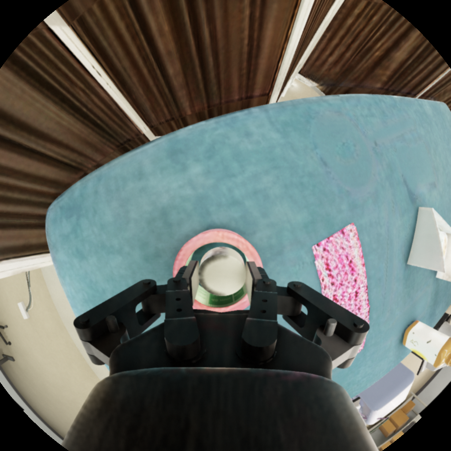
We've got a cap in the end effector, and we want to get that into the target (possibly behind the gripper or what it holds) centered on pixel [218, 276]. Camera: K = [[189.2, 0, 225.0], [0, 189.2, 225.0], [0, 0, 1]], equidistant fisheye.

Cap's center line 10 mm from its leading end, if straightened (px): [222, 269]
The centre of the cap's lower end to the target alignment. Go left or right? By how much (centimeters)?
Left, 0.4 cm
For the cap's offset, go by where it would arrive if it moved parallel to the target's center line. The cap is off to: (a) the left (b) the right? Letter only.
b
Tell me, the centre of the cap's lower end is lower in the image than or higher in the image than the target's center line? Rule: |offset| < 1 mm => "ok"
Higher
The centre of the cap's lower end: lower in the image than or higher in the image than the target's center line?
Higher
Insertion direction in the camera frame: [-0.02, -0.03, 1.00]
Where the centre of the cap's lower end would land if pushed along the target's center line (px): [222, 260]
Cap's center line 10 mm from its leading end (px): [222, 272]
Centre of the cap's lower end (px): [222, 266]
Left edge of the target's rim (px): [183, 276]
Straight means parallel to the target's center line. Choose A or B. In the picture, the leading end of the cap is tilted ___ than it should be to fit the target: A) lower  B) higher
B
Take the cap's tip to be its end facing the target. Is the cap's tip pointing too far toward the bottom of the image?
No
